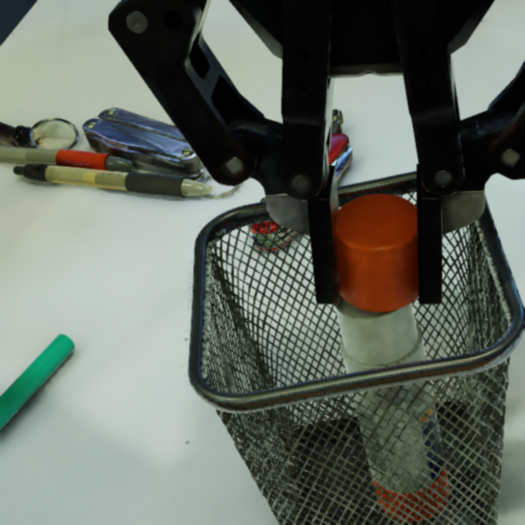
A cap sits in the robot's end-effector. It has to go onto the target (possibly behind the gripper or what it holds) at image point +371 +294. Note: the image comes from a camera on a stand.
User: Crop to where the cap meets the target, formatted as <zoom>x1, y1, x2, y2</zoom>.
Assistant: <zoom>270, 190, 460, 380</zoom>
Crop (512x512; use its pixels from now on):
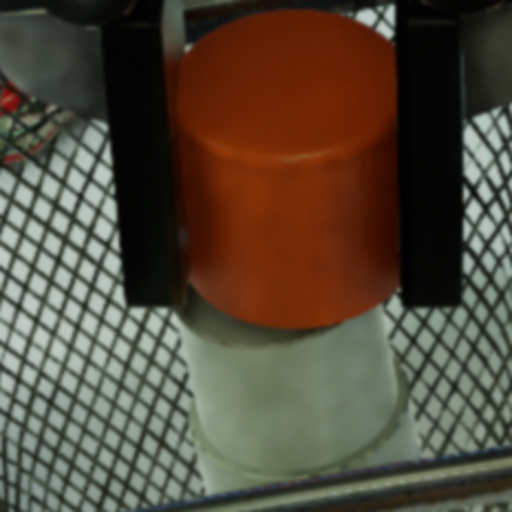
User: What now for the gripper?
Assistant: Tilt the cap's tail end 6° left and 4° farther from the camera, pivoting on its bottom. Move the cap 4 mm left and 2 mm closer to the camera. Then slide it straight on.
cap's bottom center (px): [299, 247]
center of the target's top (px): [272, 280]
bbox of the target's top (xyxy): [172, 214, 375, 349]
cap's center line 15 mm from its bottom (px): [293, 150]
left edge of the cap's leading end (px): [182, 262]
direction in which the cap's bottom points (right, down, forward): [0.12, 0.74, 0.66]
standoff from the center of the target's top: 2 mm
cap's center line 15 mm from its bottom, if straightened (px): [278, 146]
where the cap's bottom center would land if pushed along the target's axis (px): [302, 262]
